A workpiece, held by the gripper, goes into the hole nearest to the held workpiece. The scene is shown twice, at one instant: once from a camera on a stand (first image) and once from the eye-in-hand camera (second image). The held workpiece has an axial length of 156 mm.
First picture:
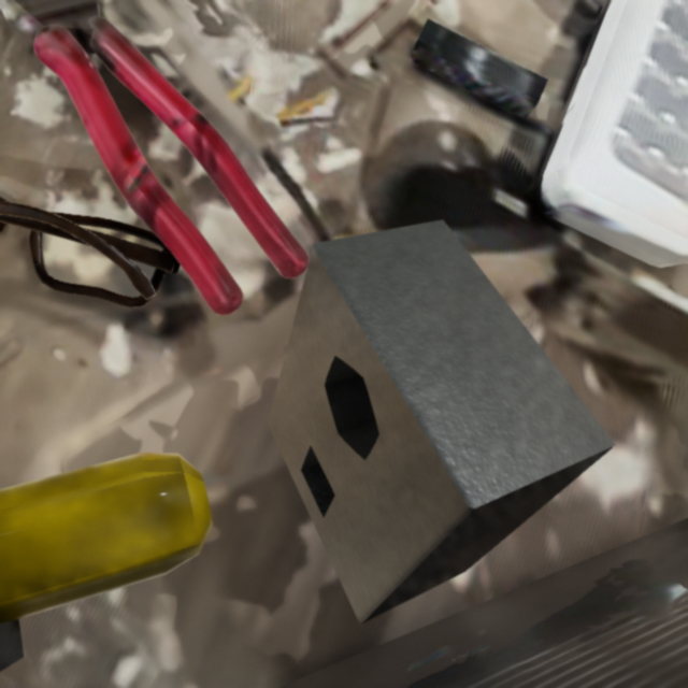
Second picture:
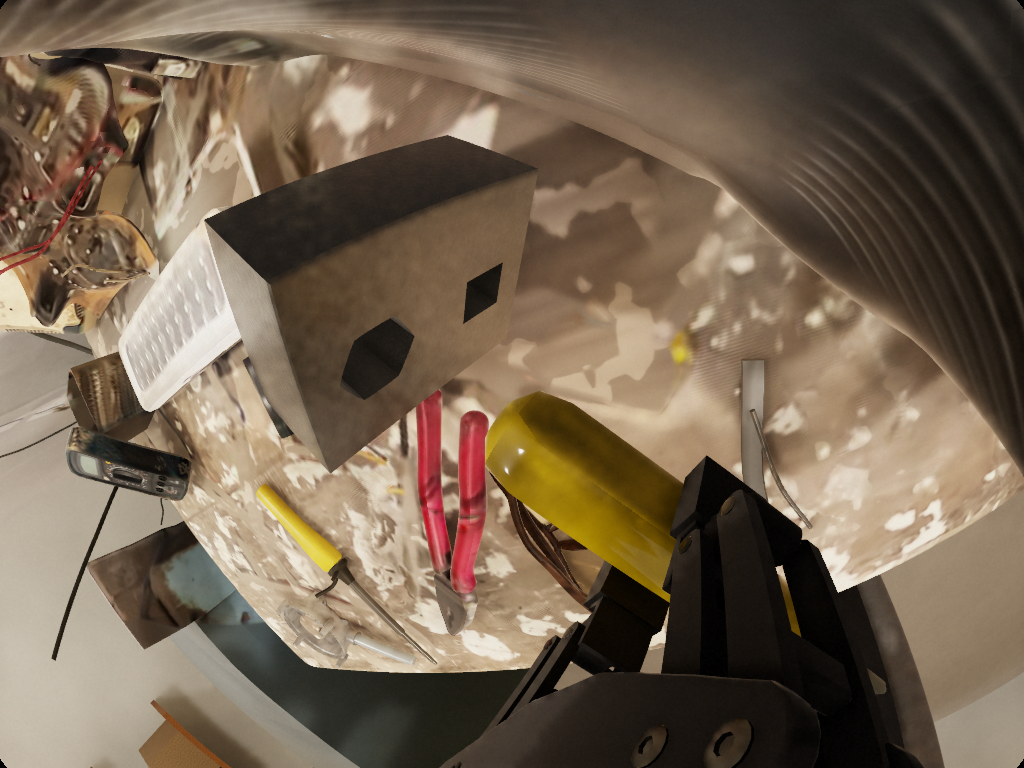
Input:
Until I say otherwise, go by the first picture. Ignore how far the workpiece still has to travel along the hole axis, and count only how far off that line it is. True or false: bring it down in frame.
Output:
False
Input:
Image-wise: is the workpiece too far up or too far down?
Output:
Too far down
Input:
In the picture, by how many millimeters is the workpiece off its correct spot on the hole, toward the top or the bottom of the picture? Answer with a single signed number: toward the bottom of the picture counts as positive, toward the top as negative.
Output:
+10 mm
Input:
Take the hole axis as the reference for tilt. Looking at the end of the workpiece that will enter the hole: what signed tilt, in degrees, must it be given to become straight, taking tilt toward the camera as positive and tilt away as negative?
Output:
-7.1°
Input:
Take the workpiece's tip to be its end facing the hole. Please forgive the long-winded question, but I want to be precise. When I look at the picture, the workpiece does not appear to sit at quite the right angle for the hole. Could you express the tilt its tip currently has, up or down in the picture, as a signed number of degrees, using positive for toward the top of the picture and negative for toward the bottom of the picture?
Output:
-4.6°
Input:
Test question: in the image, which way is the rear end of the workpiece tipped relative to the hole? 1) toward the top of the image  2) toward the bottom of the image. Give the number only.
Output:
1
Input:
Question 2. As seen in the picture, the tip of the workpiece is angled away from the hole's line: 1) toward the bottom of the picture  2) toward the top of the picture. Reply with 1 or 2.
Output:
1
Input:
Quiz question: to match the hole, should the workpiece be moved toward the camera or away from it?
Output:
Away from it
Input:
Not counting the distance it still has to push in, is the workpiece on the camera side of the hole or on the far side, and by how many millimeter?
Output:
On the camera side, 1 mm.
